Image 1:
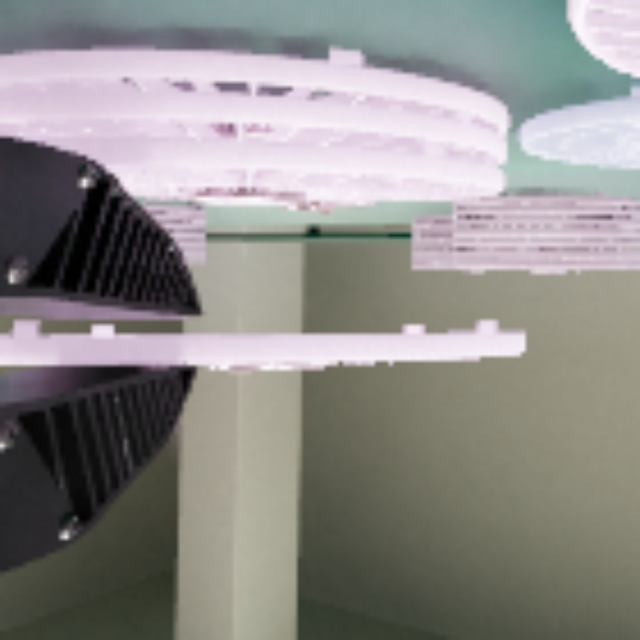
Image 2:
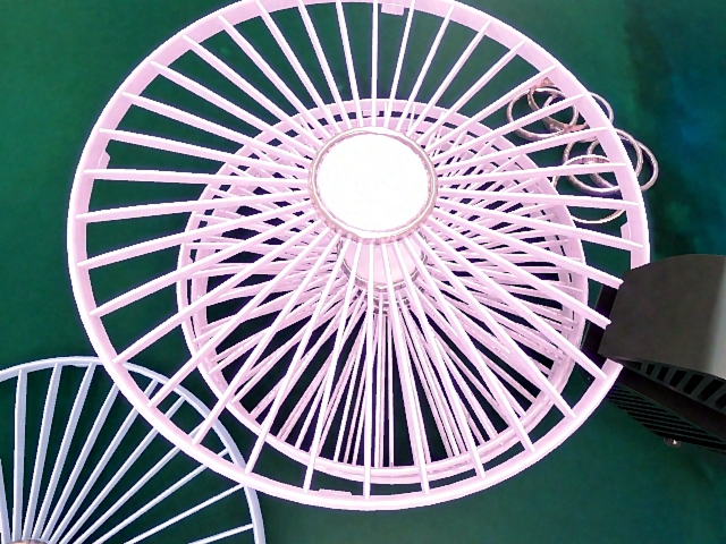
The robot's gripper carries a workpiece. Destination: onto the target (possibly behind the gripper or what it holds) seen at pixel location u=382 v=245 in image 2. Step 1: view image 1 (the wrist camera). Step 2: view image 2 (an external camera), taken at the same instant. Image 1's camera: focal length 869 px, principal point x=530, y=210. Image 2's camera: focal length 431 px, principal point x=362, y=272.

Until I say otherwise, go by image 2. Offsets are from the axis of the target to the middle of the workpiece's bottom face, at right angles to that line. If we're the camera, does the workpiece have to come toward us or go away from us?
away from us
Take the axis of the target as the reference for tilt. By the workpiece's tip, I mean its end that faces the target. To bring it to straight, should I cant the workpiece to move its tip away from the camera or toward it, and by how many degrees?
Tip toward the camera, 3°
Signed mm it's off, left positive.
4.9 mm
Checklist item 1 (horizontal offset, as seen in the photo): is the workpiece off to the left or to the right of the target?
Left
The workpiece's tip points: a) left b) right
a
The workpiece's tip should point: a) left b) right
b
